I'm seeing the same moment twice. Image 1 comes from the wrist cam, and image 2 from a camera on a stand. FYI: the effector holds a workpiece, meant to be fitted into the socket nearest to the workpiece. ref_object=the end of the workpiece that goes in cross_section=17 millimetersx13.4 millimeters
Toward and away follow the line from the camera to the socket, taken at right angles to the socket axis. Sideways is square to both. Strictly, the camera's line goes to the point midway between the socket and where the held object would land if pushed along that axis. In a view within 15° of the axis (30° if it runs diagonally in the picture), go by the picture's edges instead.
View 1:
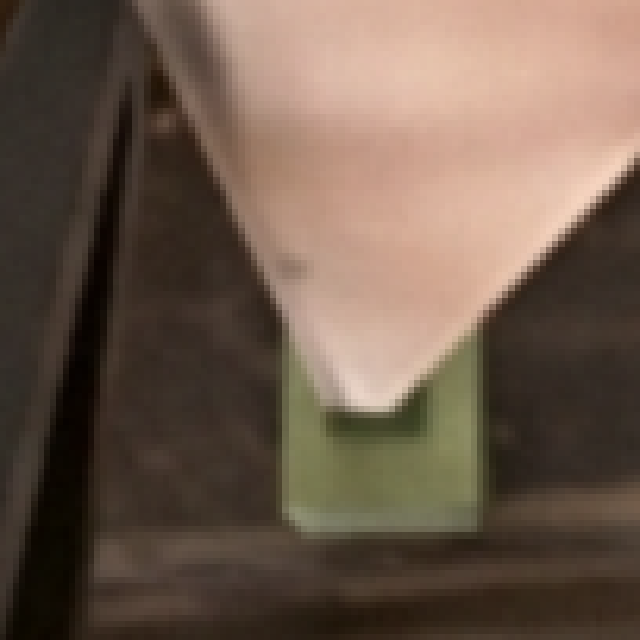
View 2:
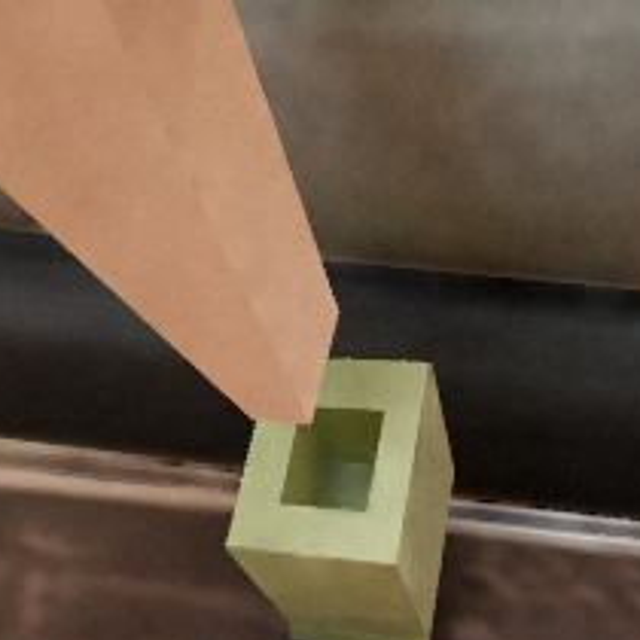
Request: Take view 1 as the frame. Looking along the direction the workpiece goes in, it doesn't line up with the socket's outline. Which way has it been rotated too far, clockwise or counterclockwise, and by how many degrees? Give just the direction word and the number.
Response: clockwise 3

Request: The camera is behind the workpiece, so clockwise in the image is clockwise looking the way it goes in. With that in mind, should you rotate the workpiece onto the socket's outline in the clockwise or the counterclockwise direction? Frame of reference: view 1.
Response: Rotate it in the counterclockwise direction.

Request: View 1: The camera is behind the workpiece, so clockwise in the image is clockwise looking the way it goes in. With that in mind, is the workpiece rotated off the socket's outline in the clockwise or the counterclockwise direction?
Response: It's rotated off in the clockwise direction.

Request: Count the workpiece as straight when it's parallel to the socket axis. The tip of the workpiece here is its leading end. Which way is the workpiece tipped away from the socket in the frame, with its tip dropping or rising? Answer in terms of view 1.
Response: dropping

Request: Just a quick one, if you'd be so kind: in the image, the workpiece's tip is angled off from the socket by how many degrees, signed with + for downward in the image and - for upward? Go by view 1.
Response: +3°

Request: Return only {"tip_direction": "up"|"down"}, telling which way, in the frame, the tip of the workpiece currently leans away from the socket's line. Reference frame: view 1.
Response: {"tip_direction": "down"}

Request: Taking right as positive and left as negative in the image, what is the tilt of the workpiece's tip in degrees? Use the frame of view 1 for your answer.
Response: -5°

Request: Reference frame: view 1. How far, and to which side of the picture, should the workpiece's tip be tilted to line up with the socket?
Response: 5° to the right

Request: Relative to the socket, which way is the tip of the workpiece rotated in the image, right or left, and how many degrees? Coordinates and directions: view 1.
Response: Left, 5 degrees
